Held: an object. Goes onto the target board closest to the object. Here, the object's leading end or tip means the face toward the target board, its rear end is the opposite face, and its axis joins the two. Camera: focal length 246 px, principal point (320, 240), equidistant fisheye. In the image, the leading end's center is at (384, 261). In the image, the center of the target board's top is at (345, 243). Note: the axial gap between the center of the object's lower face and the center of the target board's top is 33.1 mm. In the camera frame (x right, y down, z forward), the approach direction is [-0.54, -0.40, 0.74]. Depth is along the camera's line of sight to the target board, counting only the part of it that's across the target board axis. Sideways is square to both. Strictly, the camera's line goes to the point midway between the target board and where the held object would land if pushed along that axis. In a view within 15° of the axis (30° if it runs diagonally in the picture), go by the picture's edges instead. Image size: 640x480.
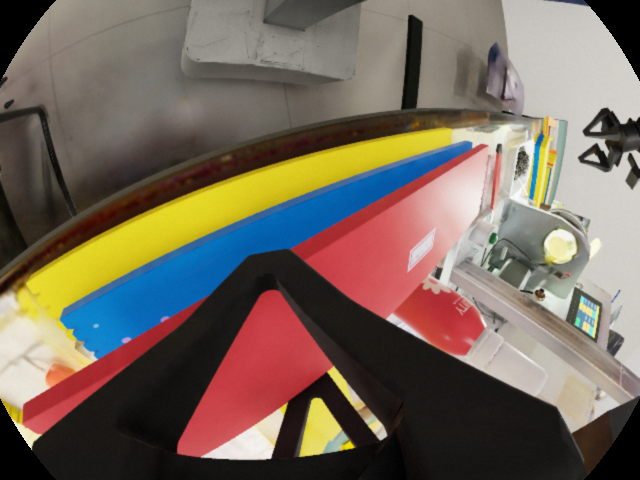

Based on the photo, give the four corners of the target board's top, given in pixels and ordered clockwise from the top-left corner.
(57, 319), (472, 141), (465, 208), (139, 393)
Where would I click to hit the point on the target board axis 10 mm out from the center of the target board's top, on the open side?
(355, 250)
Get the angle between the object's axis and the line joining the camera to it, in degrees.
64°
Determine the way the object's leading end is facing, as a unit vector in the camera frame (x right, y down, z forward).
[-0.65, -0.36, 0.67]
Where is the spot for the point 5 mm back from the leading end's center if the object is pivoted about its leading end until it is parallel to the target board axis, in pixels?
(391, 266)
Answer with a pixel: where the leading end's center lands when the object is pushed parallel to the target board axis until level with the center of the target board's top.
(345, 236)
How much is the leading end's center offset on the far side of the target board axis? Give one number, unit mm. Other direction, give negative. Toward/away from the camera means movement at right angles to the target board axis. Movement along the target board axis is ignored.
-3.3
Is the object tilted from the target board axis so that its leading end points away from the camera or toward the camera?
Toward
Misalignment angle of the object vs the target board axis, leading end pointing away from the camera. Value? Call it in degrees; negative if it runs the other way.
-6
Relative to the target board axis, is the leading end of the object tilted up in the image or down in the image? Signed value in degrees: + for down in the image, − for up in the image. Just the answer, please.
6
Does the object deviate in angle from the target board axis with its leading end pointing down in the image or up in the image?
Down
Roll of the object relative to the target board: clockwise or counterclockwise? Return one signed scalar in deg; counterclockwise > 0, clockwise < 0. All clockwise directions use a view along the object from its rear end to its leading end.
-1
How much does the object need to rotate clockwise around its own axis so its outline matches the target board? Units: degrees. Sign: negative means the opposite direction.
-1
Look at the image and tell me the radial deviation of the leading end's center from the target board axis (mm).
4.8 mm
